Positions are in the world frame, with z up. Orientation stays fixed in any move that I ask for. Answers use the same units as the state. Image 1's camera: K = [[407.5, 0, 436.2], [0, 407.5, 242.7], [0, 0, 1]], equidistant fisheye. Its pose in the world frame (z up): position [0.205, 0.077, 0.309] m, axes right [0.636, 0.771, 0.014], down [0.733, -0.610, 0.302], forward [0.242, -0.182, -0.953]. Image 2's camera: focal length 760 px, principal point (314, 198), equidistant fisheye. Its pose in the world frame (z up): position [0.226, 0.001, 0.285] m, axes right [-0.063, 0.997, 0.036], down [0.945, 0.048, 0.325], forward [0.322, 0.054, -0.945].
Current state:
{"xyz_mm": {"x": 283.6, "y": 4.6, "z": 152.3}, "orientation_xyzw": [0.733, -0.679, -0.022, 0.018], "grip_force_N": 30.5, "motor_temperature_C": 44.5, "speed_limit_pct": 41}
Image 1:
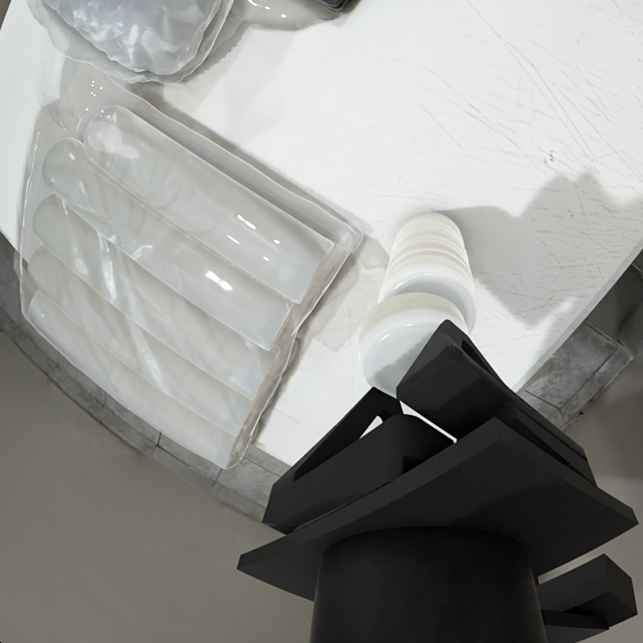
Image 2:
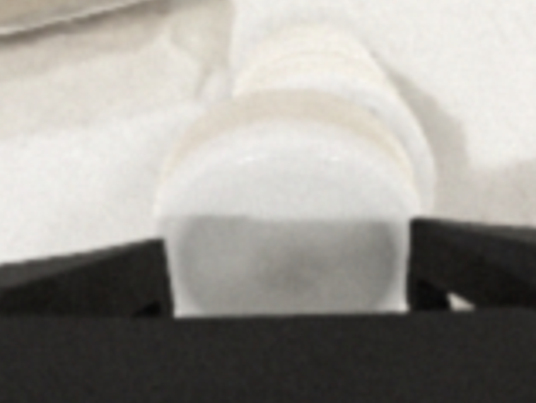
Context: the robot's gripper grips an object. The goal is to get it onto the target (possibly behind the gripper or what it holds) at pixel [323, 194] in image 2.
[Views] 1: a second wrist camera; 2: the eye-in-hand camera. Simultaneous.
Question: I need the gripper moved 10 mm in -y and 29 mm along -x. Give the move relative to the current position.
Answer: {"x": -29.0, "y": -10.0, "z": 0.0}
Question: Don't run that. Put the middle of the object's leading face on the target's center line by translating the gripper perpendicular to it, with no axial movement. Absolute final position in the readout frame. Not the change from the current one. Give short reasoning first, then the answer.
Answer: Now at {"x": 283.6, "y": 4.6, "z": 152.3}
Move by {"x": 1.8, "y": 8.3, "z": 0.0}
x: 283.6 + 1.8 = 285.4
y: 4.6 + 8.3 = 12.9
z: 152.3 + 0.0 = 152.3
So: {"x": 285.4, "y": 12.9, "z": 152.3}
